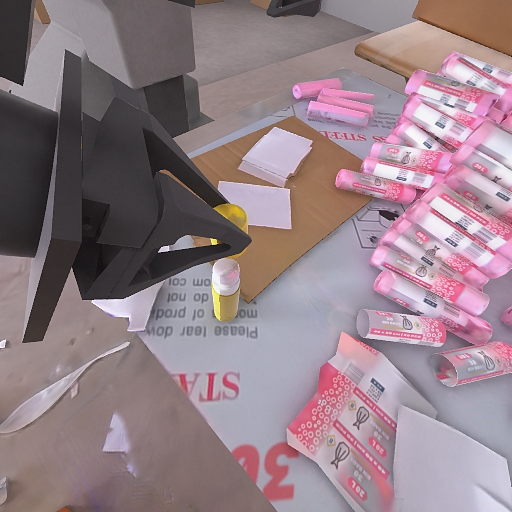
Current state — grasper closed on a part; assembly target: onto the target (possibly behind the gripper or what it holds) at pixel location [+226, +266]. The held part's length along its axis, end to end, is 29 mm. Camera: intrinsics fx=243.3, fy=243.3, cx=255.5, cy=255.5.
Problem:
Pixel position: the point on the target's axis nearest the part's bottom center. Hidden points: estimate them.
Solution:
(226, 255)
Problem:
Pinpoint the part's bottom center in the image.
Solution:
(230, 243)
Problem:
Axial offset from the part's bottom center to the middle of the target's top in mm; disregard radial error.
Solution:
15.1 mm
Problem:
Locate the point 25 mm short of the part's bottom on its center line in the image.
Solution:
(227, 222)
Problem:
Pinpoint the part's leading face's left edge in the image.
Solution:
(212, 243)
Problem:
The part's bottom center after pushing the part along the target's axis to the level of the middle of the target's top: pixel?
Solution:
(229, 254)
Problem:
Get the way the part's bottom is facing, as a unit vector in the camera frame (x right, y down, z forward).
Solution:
[-0.03, 0.50, 0.87]
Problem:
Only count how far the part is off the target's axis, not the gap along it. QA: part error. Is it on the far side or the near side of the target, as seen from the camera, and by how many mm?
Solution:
Far side, 10.7 mm
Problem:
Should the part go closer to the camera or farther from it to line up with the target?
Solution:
Closer
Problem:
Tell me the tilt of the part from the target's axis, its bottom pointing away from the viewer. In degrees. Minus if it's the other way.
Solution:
3
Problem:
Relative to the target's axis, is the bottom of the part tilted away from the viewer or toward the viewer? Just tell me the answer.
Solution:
Away
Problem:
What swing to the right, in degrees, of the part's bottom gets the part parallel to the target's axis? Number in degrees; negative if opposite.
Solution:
-4
